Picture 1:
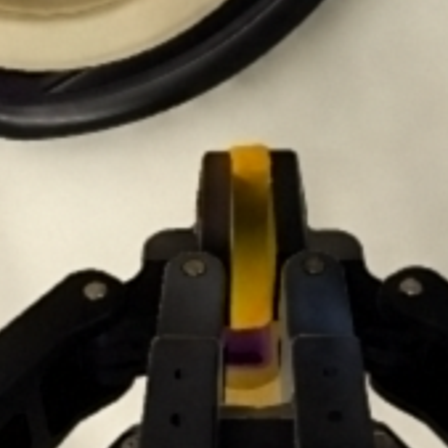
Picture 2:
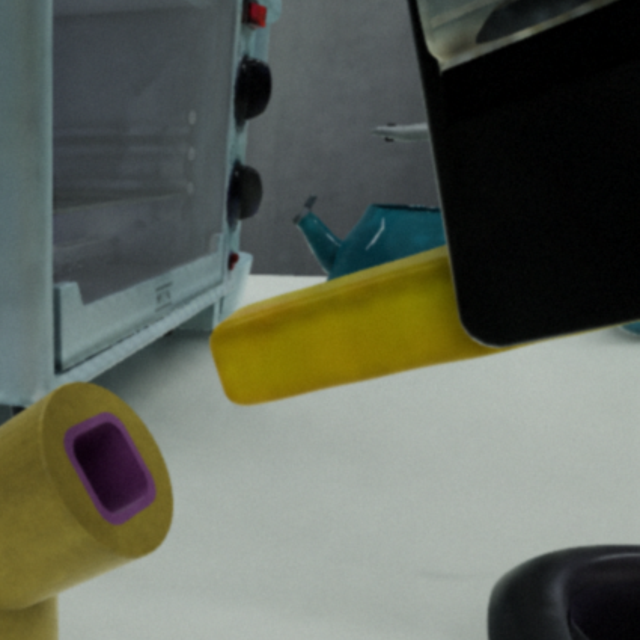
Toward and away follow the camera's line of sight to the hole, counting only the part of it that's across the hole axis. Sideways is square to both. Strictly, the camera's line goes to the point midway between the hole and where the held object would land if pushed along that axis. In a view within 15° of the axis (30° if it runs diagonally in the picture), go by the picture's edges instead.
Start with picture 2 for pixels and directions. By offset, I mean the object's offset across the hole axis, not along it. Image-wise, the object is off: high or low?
High

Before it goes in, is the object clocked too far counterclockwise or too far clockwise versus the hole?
counterclockwise

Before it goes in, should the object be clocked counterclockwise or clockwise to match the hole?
clockwise

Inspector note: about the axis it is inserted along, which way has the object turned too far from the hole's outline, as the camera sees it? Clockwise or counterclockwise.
counterclockwise

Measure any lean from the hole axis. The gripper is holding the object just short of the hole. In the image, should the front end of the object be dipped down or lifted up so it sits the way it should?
down

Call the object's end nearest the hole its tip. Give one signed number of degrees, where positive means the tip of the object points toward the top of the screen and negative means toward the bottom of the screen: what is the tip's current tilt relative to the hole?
15

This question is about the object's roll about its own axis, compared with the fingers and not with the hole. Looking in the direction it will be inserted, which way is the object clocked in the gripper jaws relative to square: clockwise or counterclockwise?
Counterclockwise

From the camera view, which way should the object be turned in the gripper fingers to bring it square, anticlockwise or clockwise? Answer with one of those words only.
clockwise

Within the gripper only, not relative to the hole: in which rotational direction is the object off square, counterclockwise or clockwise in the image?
Counterclockwise
